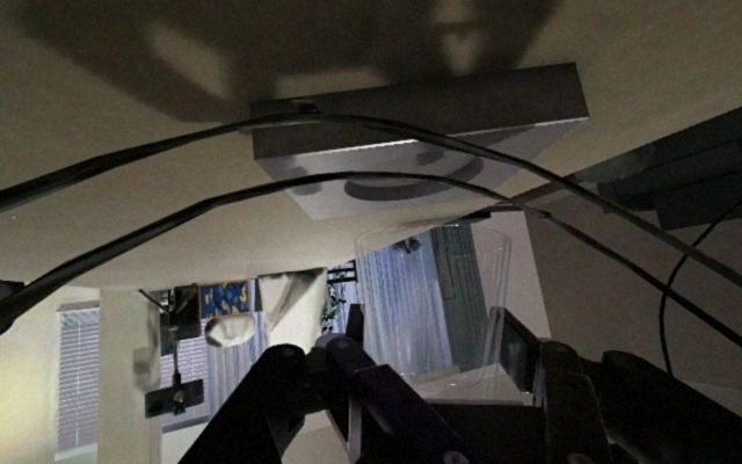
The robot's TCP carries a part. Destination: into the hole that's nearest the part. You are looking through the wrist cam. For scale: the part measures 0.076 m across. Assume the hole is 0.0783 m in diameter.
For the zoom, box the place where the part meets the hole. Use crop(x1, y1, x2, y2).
crop(230, 14, 680, 464)
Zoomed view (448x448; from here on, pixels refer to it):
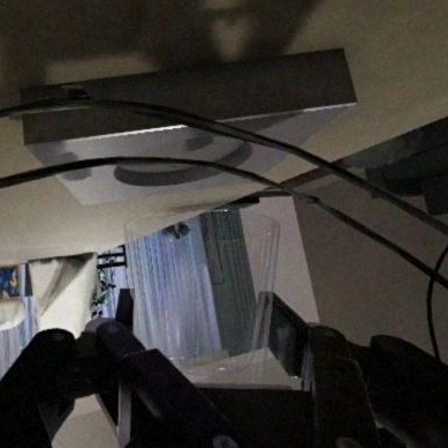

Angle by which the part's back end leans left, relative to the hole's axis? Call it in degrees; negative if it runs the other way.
+8.7

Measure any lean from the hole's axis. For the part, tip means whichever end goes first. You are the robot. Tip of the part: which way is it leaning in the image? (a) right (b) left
a

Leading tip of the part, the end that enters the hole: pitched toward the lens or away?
Away

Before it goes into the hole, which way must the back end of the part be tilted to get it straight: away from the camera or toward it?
The back end must be tilted 6.3° away from the camera.

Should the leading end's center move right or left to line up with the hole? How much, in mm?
3.3 mm left

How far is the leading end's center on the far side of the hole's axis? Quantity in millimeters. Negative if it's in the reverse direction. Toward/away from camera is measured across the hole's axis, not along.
-14.6

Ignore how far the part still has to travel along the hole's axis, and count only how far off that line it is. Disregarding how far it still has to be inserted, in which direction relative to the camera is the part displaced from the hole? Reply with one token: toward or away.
toward
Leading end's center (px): x=198, y=228
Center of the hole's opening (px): x=181, y=166
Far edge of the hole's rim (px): x=184, y=183
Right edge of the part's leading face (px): x=278, y=228
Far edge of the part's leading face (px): x=198, y=241
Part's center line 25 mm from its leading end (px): x=198, y=279
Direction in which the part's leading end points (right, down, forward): [0.04, -0.97, 0.24]
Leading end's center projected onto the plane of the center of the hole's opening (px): x=186, y=157
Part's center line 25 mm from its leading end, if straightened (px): x=206, y=278
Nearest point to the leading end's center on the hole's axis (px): x=192, y=232
